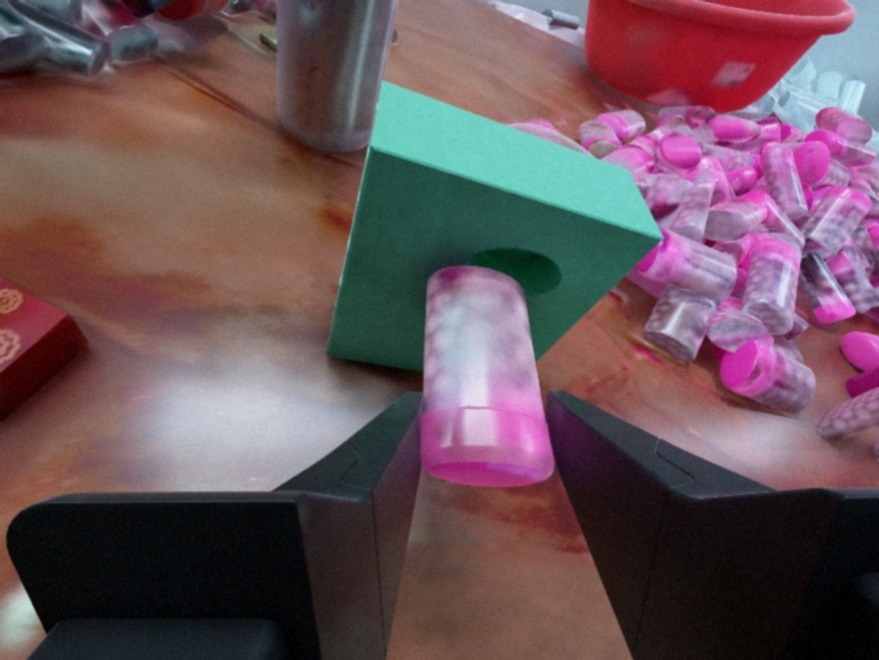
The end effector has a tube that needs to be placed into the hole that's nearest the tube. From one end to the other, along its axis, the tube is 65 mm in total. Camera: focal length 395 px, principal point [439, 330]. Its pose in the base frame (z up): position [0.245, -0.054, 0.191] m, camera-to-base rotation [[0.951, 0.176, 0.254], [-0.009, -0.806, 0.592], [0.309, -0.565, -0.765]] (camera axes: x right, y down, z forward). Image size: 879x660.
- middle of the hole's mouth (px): [515, 271]
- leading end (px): [478, 286]
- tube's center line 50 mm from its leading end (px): [487, 423]
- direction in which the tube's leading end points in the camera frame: [0.01, -0.82, 0.57]
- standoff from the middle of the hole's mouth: 5.0 mm
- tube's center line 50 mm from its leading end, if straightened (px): [490, 421]
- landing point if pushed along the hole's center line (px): [477, 275]
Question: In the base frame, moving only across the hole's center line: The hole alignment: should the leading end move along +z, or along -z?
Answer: +z
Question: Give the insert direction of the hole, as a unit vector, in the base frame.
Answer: [0.00, 1.00, 0.00]
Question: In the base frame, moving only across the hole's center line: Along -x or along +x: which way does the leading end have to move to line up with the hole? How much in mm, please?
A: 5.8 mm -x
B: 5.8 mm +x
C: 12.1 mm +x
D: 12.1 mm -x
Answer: C
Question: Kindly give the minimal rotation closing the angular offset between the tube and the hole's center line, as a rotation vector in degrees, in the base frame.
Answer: [-2, 0, 0]
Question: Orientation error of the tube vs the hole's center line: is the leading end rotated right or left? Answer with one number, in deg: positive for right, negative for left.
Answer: 1
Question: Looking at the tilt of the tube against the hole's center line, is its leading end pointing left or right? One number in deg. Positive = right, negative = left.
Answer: 1
